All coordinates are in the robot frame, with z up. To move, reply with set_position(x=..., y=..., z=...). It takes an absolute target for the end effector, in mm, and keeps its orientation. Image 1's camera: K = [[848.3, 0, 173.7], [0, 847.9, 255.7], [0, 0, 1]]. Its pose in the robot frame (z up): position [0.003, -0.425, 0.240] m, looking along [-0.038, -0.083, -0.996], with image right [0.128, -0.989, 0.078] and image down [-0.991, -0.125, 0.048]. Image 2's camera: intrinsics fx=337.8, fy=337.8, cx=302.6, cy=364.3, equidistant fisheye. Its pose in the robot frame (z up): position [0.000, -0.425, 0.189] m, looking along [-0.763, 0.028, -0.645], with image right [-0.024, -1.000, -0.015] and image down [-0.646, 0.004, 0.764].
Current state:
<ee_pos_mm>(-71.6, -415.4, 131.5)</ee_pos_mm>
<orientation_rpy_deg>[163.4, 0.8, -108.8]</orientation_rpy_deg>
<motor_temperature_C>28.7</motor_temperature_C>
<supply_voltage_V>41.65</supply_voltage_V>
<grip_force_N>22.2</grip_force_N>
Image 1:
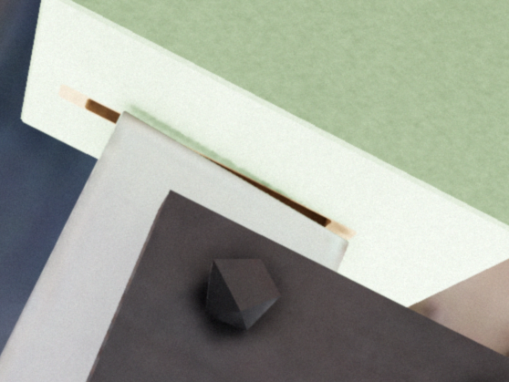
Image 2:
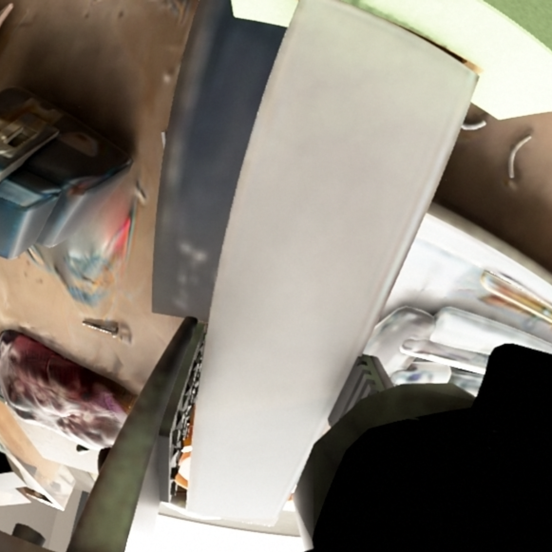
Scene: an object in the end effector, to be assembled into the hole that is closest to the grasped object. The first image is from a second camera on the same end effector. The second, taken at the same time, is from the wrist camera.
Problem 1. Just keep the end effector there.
set_position(x=-71.6, y=-415.4, z=131.5)

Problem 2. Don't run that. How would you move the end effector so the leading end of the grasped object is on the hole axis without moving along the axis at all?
set_position(x=-71.2, y=-410.6, z=128.7)
